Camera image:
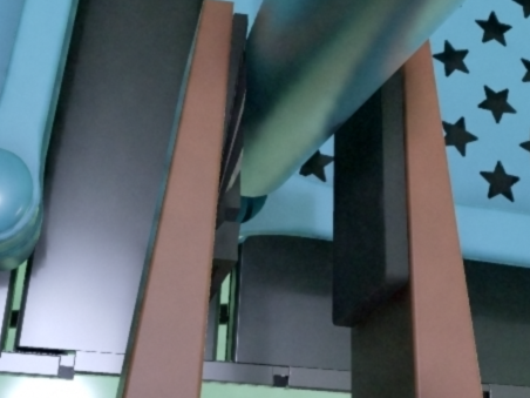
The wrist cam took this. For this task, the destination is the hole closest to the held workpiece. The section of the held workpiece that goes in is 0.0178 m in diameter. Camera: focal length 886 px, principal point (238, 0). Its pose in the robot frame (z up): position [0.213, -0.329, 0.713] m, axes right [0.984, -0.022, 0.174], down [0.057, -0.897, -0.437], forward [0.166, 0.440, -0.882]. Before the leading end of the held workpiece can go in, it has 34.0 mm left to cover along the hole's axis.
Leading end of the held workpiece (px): (249, 152)
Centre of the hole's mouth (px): (226, 182)
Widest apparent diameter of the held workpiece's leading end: 92 px
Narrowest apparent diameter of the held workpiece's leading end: 87 px
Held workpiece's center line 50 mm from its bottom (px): (312, 57)
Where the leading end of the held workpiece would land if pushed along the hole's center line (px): (221, 195)

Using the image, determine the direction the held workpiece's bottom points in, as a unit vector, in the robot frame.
[0.01, 0.02, -1.00]

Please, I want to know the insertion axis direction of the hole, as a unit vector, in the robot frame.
[0.00, 0.00, -1.00]

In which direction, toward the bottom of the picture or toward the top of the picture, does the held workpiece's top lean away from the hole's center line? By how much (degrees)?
Down, 1 deg

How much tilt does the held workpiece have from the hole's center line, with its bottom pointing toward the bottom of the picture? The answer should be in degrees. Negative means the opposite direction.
-1

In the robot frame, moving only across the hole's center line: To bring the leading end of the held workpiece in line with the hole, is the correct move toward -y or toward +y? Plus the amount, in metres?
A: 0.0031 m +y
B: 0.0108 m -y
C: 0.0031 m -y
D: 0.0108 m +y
A

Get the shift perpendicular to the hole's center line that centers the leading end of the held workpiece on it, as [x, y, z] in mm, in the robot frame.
[1.3, 3.1, 0.0]

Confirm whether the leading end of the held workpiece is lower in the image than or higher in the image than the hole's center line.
Lower

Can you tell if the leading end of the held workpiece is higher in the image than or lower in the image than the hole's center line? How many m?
Lower, 0.0031 m
